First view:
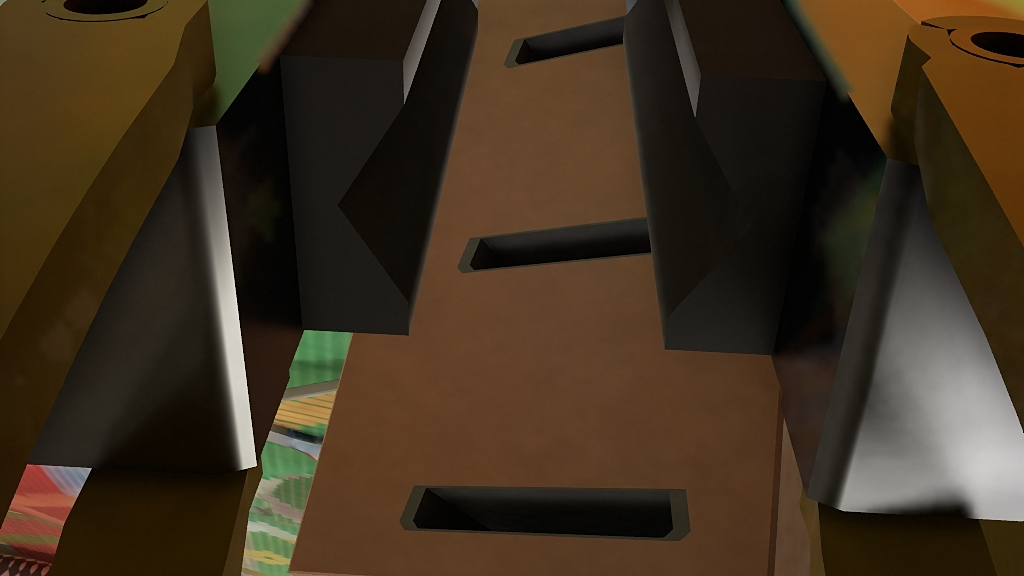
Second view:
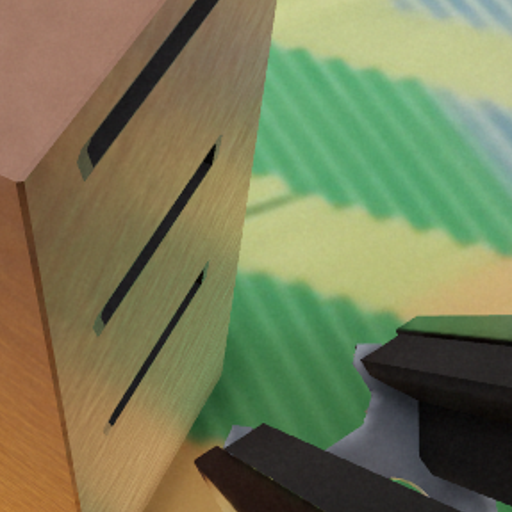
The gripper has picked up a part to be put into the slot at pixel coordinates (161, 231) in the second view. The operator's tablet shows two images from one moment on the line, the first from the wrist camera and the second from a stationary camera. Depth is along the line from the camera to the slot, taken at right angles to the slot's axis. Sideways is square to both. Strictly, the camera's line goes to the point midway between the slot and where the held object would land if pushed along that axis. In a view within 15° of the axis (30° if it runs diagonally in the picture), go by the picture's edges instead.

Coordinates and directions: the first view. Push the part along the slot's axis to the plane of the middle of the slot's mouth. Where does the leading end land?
[630, 143]

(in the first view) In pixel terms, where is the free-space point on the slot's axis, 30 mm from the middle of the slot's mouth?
[481, 117]

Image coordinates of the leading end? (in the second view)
[295, 384]

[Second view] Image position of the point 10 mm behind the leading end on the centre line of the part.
[333, 439]

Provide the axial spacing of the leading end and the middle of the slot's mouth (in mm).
27.2

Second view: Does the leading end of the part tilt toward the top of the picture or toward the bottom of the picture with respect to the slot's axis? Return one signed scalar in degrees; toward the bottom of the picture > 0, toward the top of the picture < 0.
-29

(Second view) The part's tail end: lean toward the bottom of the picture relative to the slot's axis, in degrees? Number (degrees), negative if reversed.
+29

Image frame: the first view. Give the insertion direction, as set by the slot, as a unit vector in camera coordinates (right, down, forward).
[0.46, 0.48, 0.75]

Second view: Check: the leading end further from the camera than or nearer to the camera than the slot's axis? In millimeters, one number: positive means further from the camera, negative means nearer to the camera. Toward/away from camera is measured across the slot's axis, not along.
+12.2

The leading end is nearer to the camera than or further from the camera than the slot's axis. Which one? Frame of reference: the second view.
Further

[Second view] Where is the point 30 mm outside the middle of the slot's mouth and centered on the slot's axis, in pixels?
[342, 316]

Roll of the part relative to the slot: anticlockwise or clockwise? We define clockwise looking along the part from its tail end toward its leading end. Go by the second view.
Anticlockwise

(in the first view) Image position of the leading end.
[551, 21]

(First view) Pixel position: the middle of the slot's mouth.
[581, 242]

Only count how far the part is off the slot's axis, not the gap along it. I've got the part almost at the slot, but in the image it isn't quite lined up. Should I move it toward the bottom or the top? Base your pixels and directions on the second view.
top

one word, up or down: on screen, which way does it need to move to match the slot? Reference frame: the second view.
up

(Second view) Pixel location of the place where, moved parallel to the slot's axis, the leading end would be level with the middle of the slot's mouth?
[144, 308]
